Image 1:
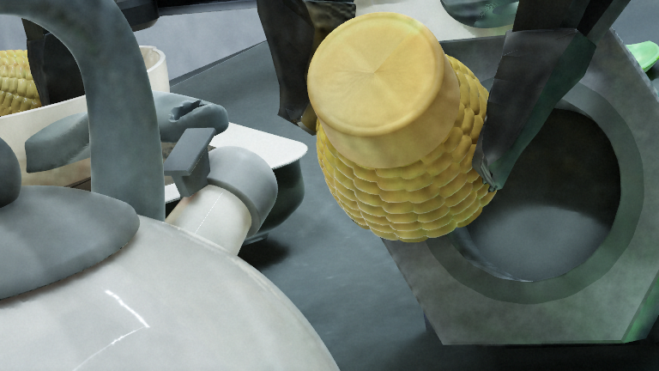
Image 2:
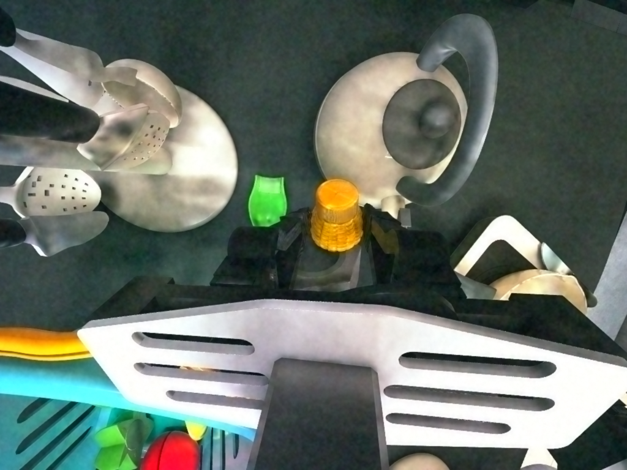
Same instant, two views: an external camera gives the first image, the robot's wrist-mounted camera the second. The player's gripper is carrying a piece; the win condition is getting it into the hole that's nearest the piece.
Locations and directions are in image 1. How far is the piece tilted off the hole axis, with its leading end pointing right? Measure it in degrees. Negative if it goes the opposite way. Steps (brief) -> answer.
Leading end at (418, 158)
30 mm back along its center line: (385, 94)
If it were straight, that would be at (373, 142)
The difference has a component of 10.4 px right
At about 5.02 px/mm, that's 10.4 / 5.02 = 2.1 mm
Its tail end leans asin(2.1 / 30) = 4° that way, so its leading end points left
Answer: -4
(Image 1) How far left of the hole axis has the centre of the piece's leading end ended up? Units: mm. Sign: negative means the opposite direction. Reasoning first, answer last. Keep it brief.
Leading end at (418, 158), hole at (525, 186)
Gap along the axis ≈ 23.5 mm
Pushed straight in, it lands at (447, 169)
Its miss has a component of 77.6 px left
Scale that way ≈ 4.36 px/mm
Offset = 77.6 / 4.36 = 17.8 mm
Answer: 17.8
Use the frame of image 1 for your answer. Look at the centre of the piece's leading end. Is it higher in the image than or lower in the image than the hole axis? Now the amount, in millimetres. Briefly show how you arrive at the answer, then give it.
Leading end at (418, 158), hole at (525, 186)
Gap along the axis ≈ 23.5 mm
Pushed straight in, it lands at (447, 169)
Its miss has a component of 20.3 px up in the image
Scale that way ≈ 4.44 px/mm
Offset = 20.3 / 4.44 = 4.6 mm
Answer: 4.6 mm higher
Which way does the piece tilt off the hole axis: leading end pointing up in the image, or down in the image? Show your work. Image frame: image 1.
Leading end at (418, 158)
30 mm back along its center line: (385, 94)
If it were straight, that would be at (373, 142)
The difference has a component of 48.3 px up in the image
At about 5.23 px/mm, that's 48.3 / 5.23 = 9.2 mm
Its tail end leans asin(9.2 / 30) = 18° that way, so its leading end points down in the image
Answer: Down
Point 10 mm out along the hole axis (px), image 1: (515, 183)
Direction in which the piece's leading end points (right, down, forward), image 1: [0.26, 0.39, 0.88]
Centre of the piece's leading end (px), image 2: (336, 230)
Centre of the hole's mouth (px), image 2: (313, 253)
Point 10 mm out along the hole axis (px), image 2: (312, 243)
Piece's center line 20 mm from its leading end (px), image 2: (336, 213)
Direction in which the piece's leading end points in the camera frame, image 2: [0.07, 0.56, 0.83]
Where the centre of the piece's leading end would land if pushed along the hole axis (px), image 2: (336, 253)
